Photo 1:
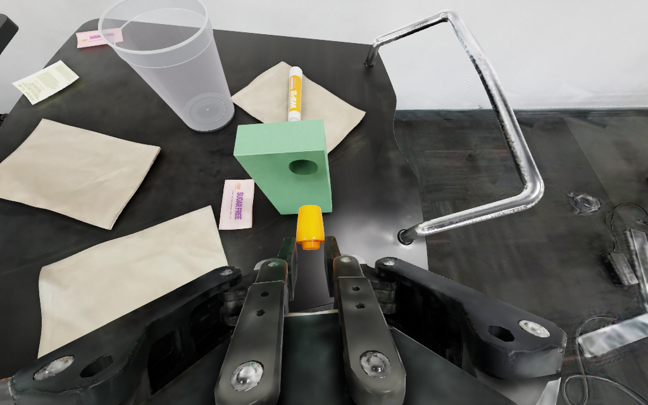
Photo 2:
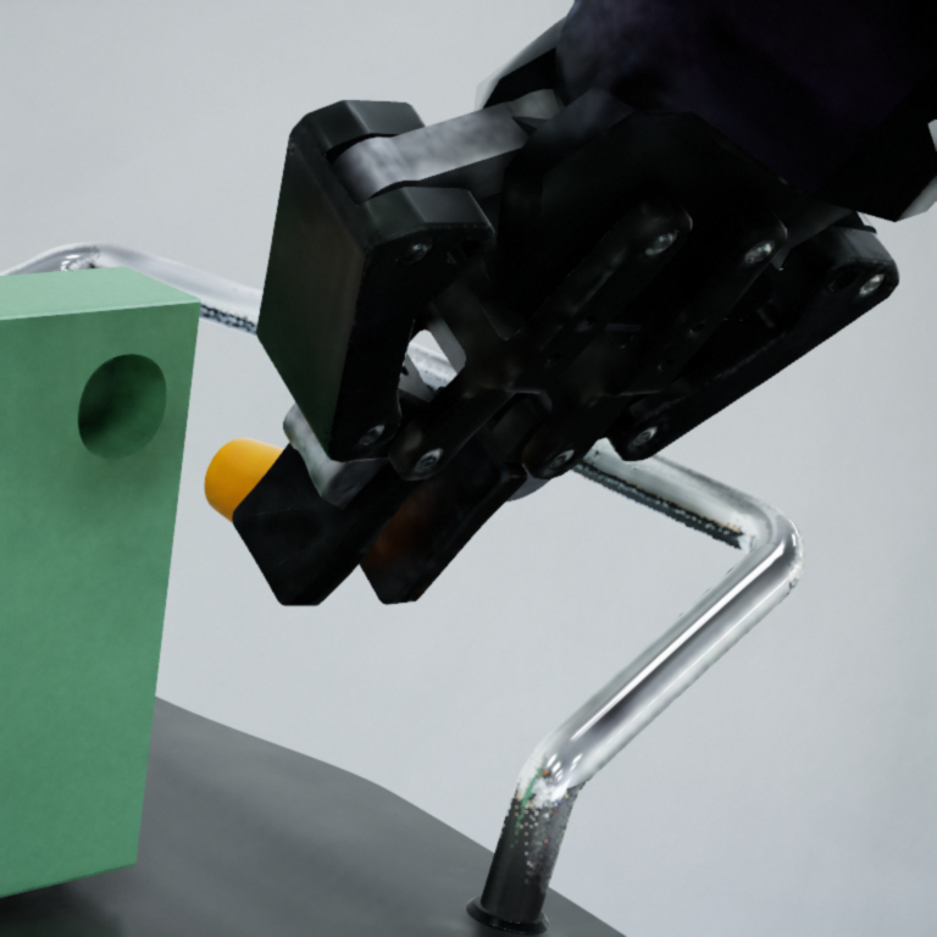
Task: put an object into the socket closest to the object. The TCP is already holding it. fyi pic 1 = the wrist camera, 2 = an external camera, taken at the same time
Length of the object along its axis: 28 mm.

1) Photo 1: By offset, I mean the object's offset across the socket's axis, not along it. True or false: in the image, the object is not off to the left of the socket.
True
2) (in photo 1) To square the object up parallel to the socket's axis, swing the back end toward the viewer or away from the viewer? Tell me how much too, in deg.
1 deg toward
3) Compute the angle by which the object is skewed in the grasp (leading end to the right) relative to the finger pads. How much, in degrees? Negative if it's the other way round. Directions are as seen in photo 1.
1
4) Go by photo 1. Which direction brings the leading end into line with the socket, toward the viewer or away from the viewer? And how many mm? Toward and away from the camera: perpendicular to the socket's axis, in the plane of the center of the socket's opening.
3.9 mm toward
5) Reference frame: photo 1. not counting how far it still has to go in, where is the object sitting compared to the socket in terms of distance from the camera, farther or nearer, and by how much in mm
farther, 3.9 mm
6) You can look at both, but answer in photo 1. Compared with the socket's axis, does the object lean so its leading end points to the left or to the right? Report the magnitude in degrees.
1 deg left
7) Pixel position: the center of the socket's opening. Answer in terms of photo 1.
(303, 167)
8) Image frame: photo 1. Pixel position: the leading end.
(309, 208)
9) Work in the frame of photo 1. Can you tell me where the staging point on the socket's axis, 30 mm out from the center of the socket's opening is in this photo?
(303, 206)
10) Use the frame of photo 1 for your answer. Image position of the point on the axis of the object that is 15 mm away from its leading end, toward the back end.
(310, 229)
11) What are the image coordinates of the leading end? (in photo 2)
(234, 474)
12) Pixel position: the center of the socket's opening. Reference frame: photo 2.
(122, 406)
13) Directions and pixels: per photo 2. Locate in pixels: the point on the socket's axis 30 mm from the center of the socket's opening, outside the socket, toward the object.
(221, 454)
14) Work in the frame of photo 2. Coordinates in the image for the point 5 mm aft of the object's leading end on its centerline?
(251, 483)
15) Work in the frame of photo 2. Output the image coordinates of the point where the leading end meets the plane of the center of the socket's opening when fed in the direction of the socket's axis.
(136, 427)
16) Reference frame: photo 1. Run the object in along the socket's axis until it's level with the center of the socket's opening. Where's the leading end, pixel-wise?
(309, 170)
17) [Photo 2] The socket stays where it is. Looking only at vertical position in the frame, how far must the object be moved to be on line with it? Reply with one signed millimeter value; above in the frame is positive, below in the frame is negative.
+2.4 mm
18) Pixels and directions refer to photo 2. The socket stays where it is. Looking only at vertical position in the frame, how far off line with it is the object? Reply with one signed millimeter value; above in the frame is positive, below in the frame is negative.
-2.4 mm
